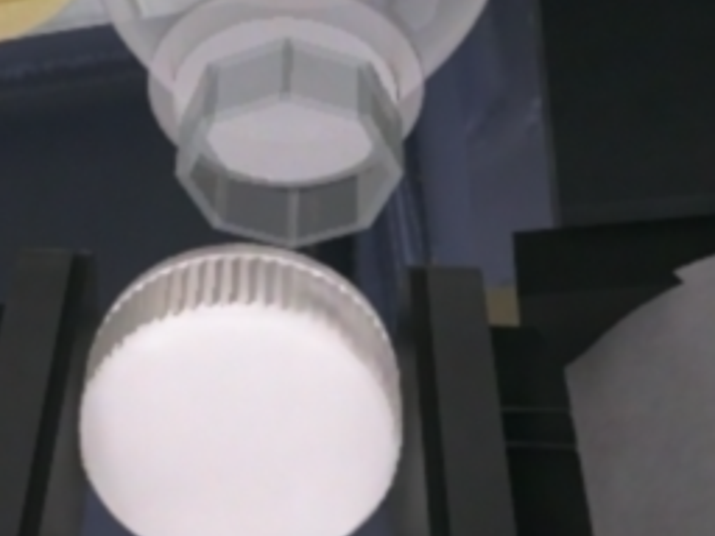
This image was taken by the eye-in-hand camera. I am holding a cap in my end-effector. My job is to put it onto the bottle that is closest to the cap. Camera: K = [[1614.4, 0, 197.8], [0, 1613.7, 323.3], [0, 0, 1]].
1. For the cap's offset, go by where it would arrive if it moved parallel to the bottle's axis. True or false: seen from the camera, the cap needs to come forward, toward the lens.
False

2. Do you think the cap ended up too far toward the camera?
Yes

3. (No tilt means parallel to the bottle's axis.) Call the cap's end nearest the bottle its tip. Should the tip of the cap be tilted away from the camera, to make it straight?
No
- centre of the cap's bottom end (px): (242, 376)
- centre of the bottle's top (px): (289, 173)
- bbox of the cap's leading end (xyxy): [91, 242, 395, 497]
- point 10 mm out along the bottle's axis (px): (286, 243)
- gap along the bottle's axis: 28.7 mm
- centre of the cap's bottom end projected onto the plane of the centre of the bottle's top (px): (255, 160)
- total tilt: 21 deg
